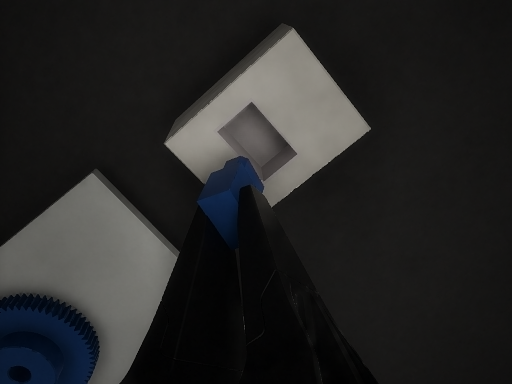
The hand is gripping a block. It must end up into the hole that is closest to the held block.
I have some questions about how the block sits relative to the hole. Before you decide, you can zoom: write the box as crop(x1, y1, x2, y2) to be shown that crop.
crop(150, 10, 410, 270)
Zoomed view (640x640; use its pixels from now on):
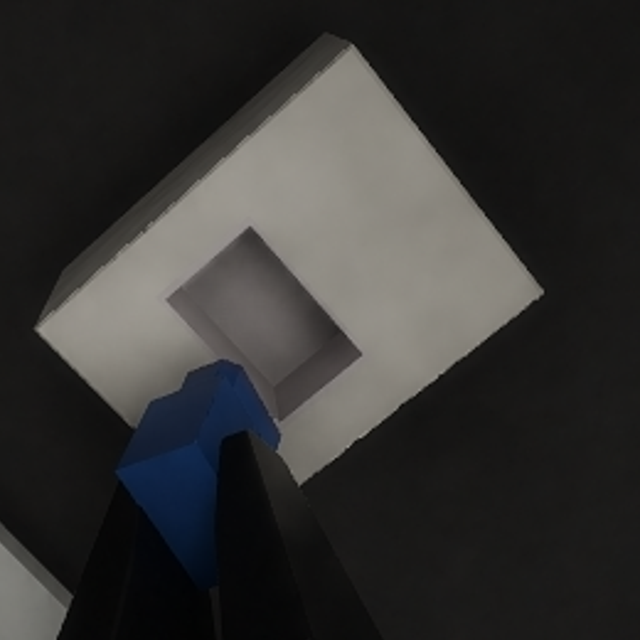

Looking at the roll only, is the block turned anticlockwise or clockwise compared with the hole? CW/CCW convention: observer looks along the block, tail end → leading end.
Clockwise

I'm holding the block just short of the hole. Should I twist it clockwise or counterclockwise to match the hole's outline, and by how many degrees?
Counterclockwise, 14 degrees.
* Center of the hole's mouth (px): (265, 327)

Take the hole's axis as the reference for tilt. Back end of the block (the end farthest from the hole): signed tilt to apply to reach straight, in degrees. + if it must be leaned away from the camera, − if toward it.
-10°

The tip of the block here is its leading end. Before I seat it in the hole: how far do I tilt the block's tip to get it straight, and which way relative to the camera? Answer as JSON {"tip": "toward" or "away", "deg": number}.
{"tip": "away", "deg": 10}
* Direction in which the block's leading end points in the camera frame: [0.18, -0.56, 0.81]

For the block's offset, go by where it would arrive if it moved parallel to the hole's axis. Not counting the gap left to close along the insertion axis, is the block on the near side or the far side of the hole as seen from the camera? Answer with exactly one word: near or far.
far

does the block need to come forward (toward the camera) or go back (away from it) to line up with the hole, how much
forward, 10.7 mm
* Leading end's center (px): (238, 409)

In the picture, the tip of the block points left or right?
right

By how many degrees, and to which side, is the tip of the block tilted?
14° to the right
